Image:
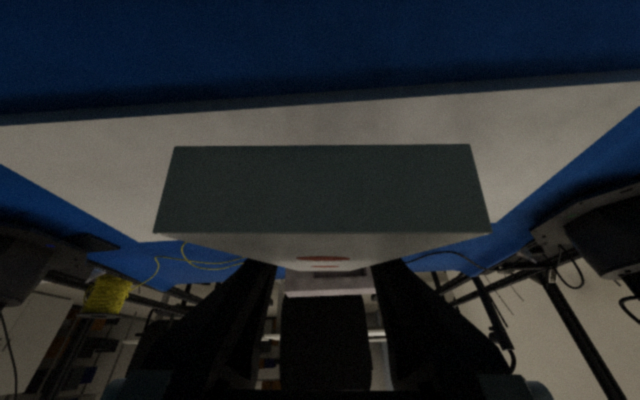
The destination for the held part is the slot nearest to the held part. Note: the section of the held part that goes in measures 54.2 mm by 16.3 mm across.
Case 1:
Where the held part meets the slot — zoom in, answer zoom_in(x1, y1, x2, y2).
zoom_in(190, 30, 470, 310)
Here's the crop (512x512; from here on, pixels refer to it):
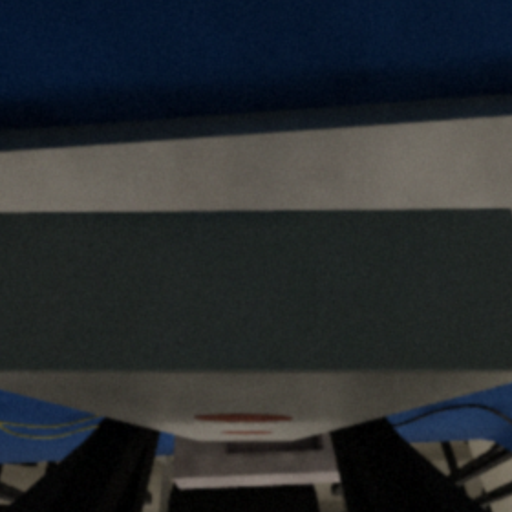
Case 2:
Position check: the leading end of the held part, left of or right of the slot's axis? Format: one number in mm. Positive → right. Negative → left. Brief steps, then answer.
Leading end at (245, 426), slot at (272, 434)
Gap along the axis ≈ 4.3 mm
Pushed straight in, it lands at (245, 429)
Its miss has a component of 27.4 px left
Scale that way ≈ 1.66 px/mm
Offset = 27.4 / 1.66 = 16.5 mm
Answer: -16.5
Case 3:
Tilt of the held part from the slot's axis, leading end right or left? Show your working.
Leading end at (245, 426)
50 mm back along its center line: (245, 420)
If it were straight, that would be at (243, 393)
The difference has a component of 2.8 px right
At about 2.04 px/mm, that's 2.8 / 2.04 = 1.4 mm
Its rear end leans asin(1.4 / 50) = 2° that way, so its leading end points left
Answer: left
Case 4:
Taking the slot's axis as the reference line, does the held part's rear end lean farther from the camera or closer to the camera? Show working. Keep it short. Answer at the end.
If it were straight, the held part would be seen about 19° from end-on
It's seen about 3° from end-on
Its rear end leans 19 - 3 = 16° closer to the camera, so its leading end points farther from the camera
Answer: closer
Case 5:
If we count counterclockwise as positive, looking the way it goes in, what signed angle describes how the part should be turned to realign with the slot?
2°
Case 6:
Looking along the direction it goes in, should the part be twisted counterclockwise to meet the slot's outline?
Yes.
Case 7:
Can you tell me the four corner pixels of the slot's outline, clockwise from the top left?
(224, 420), (318, 416), (323, 449), (224, 454)
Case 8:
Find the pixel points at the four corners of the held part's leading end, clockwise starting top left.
(200, 412), (290, 413), (291, 441), (199, 441)
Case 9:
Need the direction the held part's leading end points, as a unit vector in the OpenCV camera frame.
[0.02, 0.33, 0.94]
